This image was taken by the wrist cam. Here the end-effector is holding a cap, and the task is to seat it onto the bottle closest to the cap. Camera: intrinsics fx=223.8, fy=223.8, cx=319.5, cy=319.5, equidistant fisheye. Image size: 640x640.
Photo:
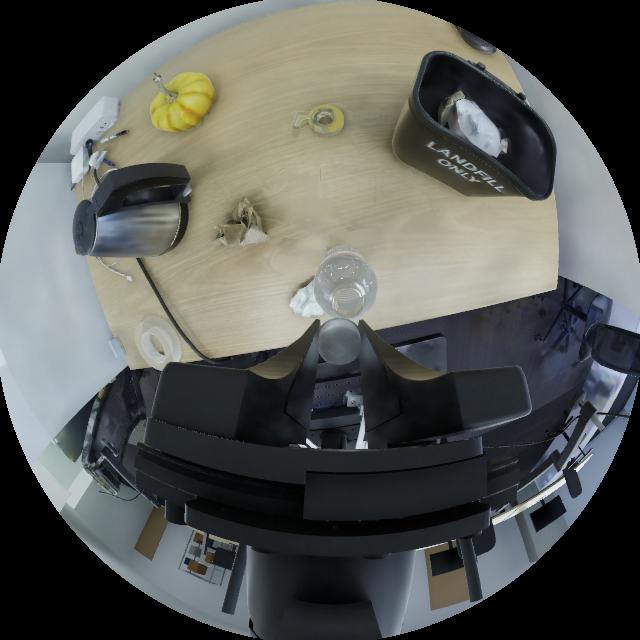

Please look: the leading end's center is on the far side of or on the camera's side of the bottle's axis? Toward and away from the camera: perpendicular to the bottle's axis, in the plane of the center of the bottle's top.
Far side

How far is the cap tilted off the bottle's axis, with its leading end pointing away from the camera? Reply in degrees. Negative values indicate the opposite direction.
1

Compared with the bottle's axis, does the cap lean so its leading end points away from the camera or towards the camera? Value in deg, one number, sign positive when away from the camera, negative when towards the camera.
1

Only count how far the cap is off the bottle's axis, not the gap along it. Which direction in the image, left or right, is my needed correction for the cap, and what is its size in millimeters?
Right, 8 mm

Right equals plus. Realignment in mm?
8 mm

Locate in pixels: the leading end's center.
[339, 337]

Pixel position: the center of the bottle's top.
[348, 303]

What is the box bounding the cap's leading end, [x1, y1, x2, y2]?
[316, 317, 361, 356]

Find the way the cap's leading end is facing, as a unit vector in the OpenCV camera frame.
[0.07, -0.37, 0.93]

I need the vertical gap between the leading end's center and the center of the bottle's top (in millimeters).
35 mm

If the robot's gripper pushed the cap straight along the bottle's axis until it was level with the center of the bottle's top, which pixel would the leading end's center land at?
[339, 317]
